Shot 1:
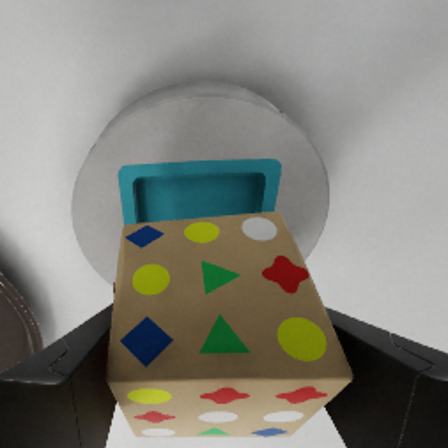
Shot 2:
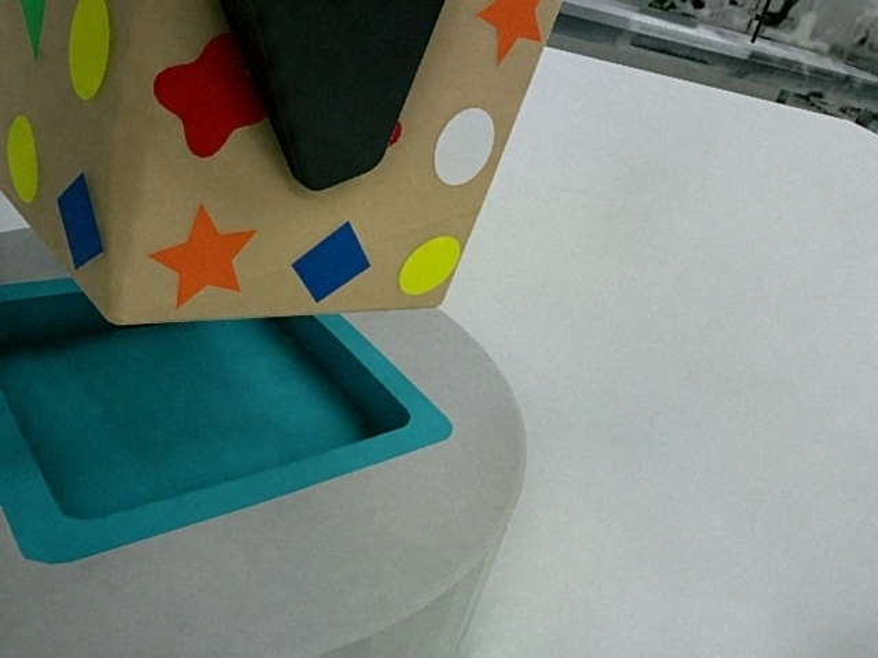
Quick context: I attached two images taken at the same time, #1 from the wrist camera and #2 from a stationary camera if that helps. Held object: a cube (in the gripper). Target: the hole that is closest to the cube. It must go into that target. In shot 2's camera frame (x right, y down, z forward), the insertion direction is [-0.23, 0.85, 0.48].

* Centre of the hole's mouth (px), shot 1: [197, 230]
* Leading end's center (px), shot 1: [201, 265]
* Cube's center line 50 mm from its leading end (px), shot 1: [215, 392]
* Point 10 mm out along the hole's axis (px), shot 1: [199, 242]
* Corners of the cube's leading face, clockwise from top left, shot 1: [122, 222], [280, 208], [261, 298], [146, 305]
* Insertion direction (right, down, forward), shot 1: [0.02, -0.60, 0.80]
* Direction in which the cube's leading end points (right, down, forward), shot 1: [0.01, -0.71, 0.70]
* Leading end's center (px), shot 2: [211, 234]
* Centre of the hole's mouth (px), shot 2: [194, 364]
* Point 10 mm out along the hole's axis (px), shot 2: [198, 315]
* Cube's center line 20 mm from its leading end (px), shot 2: [240, 113]
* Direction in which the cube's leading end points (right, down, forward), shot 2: [-0.34, 0.86, 0.38]
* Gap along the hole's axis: 25.1 mm
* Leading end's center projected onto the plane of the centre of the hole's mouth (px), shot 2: [199, 363]
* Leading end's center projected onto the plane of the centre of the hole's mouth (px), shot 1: [196, 231]

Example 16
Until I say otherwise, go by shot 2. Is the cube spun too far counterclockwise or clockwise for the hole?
Counterclockwise

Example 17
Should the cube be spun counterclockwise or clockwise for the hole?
Clockwise

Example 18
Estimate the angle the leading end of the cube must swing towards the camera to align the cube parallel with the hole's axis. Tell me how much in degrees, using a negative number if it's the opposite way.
-4.0

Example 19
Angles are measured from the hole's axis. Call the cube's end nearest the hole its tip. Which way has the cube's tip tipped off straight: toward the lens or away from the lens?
Toward the lens, by 4.0°.

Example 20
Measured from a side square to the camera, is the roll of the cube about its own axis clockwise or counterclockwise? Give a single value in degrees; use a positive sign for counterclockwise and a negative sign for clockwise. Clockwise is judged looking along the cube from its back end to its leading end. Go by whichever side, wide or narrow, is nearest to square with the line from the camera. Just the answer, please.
32.8

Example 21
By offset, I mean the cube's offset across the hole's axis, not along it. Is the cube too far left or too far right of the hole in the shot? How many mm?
Right, 0.9 mm

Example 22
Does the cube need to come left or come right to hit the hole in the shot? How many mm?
Left, 0.9 mm
